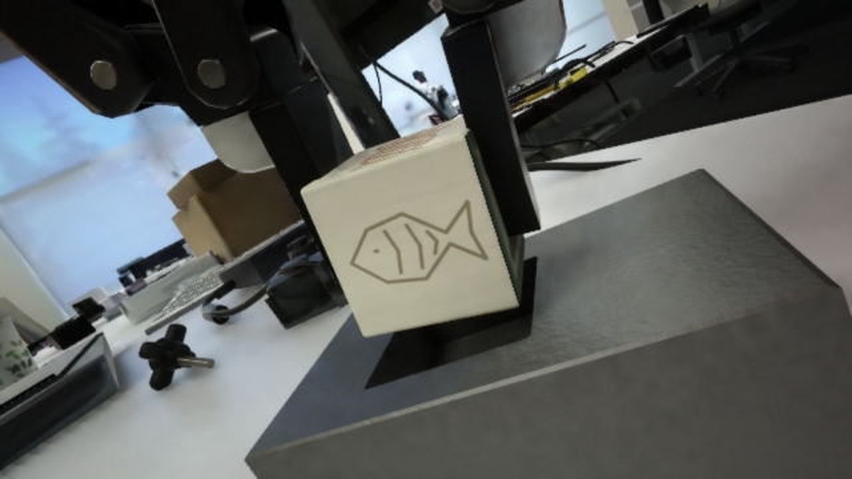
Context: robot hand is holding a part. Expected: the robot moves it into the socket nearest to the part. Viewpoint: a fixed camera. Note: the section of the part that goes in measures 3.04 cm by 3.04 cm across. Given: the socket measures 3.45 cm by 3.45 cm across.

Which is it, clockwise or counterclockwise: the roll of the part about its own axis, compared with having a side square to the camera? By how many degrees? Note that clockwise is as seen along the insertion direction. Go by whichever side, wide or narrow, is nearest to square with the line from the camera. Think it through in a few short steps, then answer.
Across its leading end, its midline runs from (385, 301) to (524, 270)
Square to the camera, that would run from (382, 311) to (521, 262)
So it's rolled about 18° clockwise
So: 18 degrees clockwise
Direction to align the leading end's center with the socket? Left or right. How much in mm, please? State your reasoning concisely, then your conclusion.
Leading end at (451, 286), socket at (457, 316)
Gap along the axis ≈ 6.5 mm
Pushed straight in, it lands at (466, 312)
Its miss has a component of 9.1 px right
Scale that way ≈ 4.79 px/mm
Offset = 9.1 / 4.79 = 1.9 mm
So: 1.9 mm left
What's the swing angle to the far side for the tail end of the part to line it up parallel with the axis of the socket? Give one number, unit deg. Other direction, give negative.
4
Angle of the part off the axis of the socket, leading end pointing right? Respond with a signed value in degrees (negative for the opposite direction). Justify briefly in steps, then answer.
Leading end at (451, 286)
30 mm back along its center line: (402, 147)
If it were straight, that would be at (380, 156)
The difference has a component of 22.7 px right
At about 5.26 px/mm, that's 22.7 / 5.26 = 4.3 mm
Its tail end leans asin(4.3 / 30) = 8° that way, so its leading end points left
So: -8
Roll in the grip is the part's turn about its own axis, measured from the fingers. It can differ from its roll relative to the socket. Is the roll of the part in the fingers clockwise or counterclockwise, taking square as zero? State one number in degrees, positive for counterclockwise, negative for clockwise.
-2
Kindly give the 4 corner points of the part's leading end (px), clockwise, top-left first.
(403, 271), (526, 242), (521, 308), (362, 340)
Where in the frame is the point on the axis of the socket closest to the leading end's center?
(443, 290)
